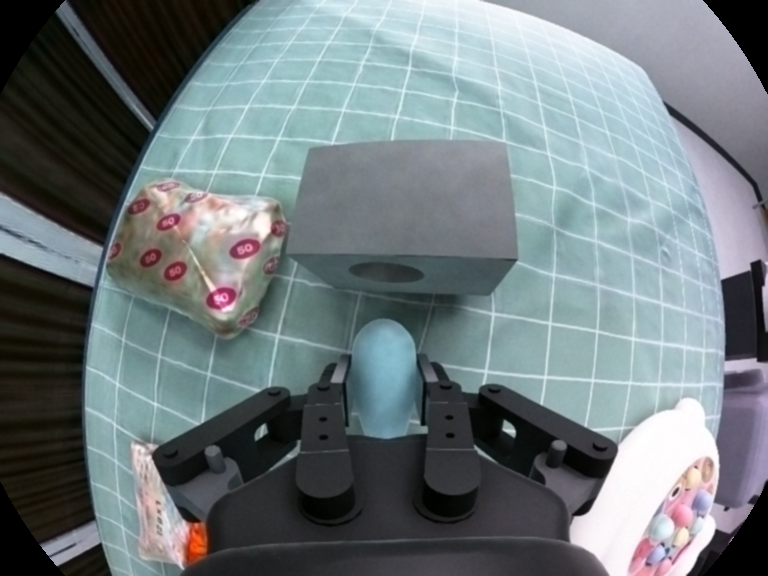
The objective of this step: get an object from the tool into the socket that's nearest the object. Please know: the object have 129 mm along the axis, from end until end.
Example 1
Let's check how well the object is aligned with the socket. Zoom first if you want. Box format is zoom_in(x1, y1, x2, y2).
zoom_in(220, 200, 490, 470)
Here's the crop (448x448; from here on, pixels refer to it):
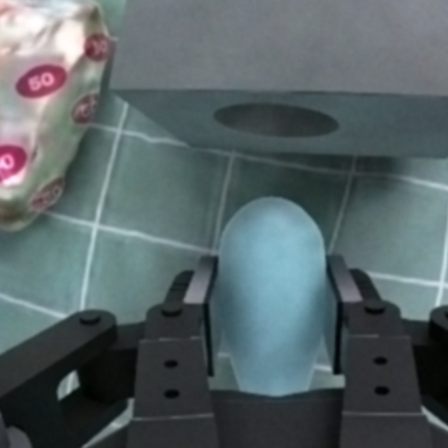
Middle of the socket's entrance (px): (276, 122)
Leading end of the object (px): (270, 197)
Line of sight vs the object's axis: 86 degrees
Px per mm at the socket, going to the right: 3.4
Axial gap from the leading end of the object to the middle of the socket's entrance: 21.5 mm
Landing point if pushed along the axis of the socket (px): (276, 126)
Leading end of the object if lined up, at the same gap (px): (270, 195)
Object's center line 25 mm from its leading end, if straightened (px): (263, 281)

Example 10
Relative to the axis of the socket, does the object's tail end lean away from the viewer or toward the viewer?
Away

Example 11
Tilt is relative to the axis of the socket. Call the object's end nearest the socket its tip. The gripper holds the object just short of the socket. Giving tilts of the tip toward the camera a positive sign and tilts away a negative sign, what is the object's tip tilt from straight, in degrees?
+3°

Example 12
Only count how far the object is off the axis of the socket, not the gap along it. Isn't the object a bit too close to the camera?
No

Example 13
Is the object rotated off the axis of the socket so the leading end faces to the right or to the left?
Left

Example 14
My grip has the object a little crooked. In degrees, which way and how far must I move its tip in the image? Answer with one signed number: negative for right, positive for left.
-6°
